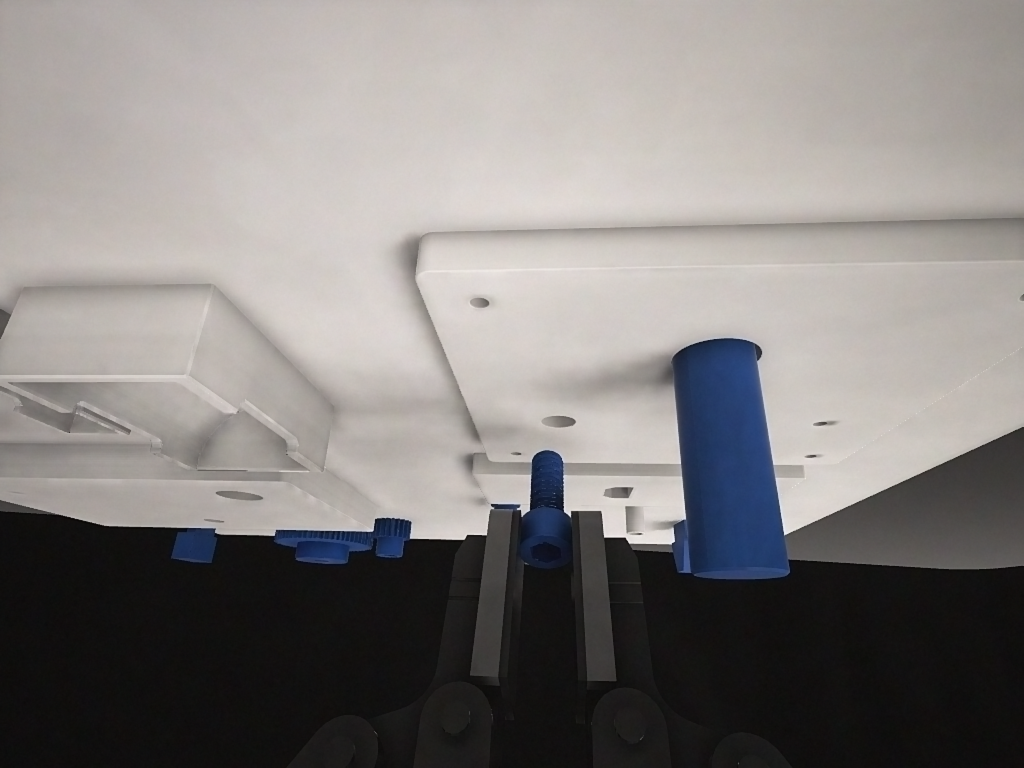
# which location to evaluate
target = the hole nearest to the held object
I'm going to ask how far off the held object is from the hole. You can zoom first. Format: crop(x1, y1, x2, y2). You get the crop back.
crop(450, 380, 660, 590)
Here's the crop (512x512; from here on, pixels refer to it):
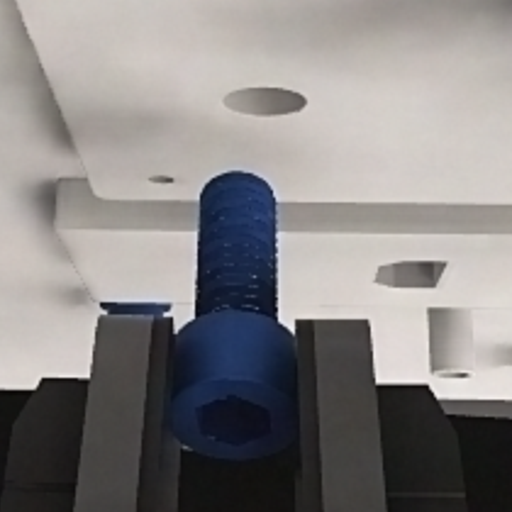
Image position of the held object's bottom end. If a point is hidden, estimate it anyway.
[238, 198]
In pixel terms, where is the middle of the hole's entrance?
[264, 103]
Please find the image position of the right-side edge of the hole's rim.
[306, 103]
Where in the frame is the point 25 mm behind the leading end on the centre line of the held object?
[234, 392]
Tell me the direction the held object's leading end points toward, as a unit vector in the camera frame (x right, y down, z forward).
[0.06, -0.63, 0.78]
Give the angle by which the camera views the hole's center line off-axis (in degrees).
70°
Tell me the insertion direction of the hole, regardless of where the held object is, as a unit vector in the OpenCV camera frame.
[0.03, -0.91, 0.40]
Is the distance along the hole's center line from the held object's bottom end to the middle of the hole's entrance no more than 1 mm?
No
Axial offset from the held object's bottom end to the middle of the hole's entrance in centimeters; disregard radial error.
1.04 cm
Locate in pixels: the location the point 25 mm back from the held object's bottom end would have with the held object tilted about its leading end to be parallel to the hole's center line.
[236, 437]
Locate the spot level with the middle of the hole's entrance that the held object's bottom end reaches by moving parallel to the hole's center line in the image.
[238, 108]
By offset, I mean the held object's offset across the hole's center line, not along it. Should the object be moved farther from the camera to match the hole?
No
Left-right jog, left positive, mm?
-2.8 mm
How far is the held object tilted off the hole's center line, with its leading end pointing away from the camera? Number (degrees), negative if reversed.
27
